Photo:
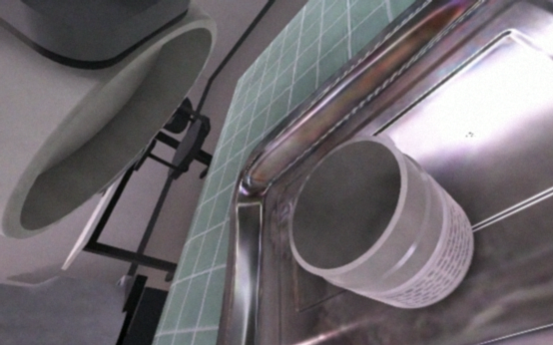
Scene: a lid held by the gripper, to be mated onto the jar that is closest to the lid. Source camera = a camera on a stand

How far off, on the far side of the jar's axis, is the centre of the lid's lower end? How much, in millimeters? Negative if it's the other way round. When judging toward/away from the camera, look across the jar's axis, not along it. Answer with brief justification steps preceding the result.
Leading end at (134, 128), jar at (338, 200)
Gap along the axis ≈ 52.6 mm
Pushed straight on, it lands at (315, 221)
Its miss has a component of 9.5 px away from the camera
Scale that way ≈ 2.01 px/mm
Offset = 9.5 / 2.01 = 4.7 mm
=> +4.7
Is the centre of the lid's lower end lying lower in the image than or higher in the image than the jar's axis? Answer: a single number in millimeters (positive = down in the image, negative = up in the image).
+9.5
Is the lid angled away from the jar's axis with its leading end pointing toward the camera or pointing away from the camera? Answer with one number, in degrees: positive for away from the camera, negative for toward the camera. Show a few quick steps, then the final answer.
If it were straight, the lid would be seen about 89° from end-on
It's seen about 101° from end-on
Its rear end leans 101 - 89 = 12° away from the camera, so its leading end points toward the camera
=> -12
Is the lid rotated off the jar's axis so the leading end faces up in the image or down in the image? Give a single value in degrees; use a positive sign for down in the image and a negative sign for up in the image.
+8
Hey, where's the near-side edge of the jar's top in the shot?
(394, 227)
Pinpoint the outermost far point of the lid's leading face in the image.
(155, 135)
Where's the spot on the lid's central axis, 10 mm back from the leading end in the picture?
(83, 91)
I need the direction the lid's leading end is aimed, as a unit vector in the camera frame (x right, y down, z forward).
[0.70, 0.59, 0.40]
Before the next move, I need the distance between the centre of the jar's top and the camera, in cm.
8.3 cm
